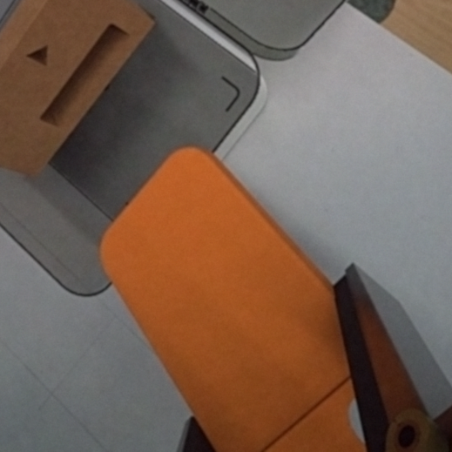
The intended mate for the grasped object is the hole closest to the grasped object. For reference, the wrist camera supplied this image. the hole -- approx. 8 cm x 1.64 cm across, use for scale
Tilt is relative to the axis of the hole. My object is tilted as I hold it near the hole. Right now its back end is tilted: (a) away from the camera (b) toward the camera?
a
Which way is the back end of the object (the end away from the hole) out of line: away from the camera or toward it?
Away from the camera
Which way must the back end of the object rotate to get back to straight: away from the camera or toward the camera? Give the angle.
Toward the camera, 14°
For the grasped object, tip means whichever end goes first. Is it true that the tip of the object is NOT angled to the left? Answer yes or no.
no
